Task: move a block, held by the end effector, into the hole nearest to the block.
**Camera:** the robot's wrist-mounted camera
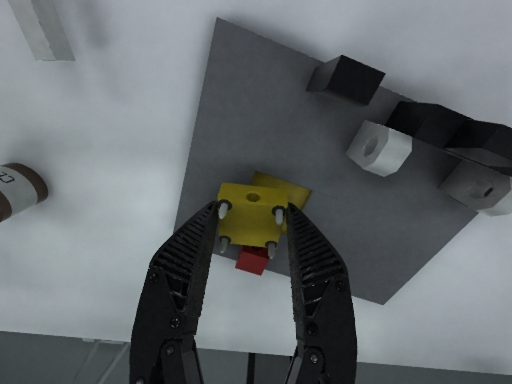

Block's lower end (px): [252, 208]
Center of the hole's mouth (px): [273, 205]
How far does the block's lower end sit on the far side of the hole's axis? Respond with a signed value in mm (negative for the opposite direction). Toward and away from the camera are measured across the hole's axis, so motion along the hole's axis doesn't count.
-0.7
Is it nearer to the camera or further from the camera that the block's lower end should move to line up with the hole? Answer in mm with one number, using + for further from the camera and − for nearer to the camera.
+0.7
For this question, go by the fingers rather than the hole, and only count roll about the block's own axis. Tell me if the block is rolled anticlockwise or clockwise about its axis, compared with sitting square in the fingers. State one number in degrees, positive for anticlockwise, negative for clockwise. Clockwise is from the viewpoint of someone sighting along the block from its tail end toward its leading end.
-5
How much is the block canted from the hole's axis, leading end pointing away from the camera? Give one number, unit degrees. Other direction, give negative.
-12
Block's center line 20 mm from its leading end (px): [249, 227]
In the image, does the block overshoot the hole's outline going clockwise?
No.
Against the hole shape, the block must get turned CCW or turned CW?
CW
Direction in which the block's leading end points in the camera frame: [0.07, -0.62, 0.78]
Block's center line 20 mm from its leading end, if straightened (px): [249, 223]
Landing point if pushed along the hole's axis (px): [252, 203]
